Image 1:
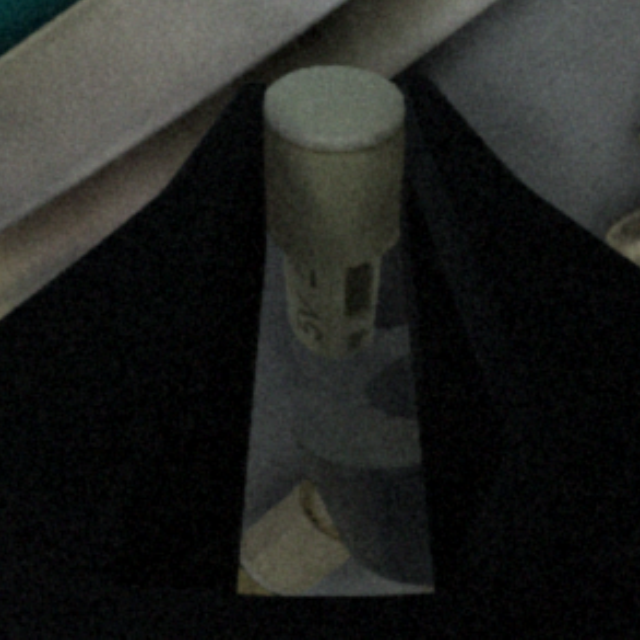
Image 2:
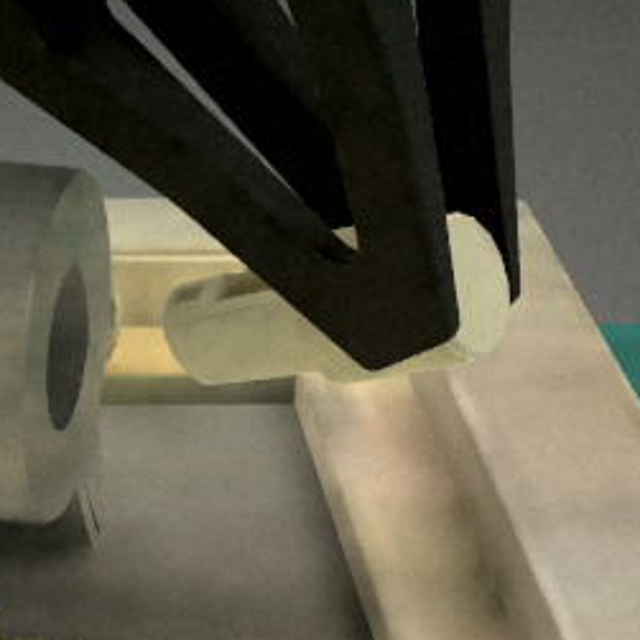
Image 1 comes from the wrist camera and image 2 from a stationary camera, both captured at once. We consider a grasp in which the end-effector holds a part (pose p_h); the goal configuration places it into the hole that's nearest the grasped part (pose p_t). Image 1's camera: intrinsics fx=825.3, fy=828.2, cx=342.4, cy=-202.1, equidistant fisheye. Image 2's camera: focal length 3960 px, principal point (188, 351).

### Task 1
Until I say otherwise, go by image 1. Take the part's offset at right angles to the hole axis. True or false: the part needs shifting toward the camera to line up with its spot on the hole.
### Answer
True
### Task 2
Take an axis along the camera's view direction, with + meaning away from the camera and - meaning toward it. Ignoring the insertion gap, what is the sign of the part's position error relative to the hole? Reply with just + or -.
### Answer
+
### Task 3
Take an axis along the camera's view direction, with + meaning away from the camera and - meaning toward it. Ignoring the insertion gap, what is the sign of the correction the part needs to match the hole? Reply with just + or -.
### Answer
-
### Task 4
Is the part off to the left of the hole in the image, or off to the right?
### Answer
It's off to the left.
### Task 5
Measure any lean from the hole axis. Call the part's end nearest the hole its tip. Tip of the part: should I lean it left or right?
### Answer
Right.
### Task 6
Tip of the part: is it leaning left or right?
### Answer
Left.
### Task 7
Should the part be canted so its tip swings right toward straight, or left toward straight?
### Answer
Right
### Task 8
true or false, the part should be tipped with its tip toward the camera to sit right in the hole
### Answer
true
